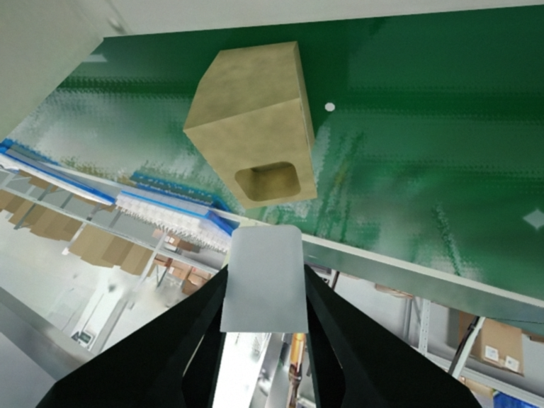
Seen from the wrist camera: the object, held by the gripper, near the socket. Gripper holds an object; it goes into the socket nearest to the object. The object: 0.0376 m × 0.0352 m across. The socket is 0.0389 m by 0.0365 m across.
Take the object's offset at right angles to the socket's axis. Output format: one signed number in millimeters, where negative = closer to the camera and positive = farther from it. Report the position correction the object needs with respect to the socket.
-5.0
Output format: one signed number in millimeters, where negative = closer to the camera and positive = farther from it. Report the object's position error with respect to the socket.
5.0
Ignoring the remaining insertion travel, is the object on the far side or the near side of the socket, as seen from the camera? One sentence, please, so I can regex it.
It is on the far side.
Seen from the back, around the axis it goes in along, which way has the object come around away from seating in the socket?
Clockwise
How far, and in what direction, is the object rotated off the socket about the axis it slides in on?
9 degrees clockwise
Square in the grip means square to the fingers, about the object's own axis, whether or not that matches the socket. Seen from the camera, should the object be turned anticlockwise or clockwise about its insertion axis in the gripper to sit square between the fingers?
Clockwise
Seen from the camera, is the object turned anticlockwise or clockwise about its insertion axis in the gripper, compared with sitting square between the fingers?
Anticlockwise
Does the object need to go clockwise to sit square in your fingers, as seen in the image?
Yes
